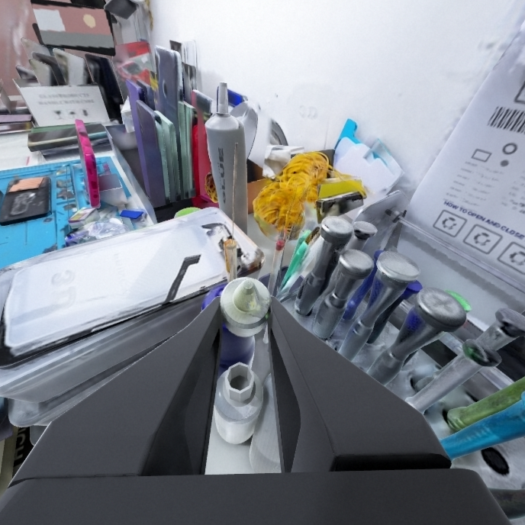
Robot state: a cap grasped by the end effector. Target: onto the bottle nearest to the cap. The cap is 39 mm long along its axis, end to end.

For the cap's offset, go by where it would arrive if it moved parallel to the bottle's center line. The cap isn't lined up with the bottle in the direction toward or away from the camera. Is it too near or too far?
Too far

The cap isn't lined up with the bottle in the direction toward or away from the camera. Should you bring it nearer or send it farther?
Nearer

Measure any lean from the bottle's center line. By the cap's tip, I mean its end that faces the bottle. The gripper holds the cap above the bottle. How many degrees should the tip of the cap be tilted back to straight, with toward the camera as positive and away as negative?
+16°

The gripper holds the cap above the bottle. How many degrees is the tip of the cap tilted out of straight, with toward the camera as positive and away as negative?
-16°

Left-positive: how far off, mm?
-2.1 mm
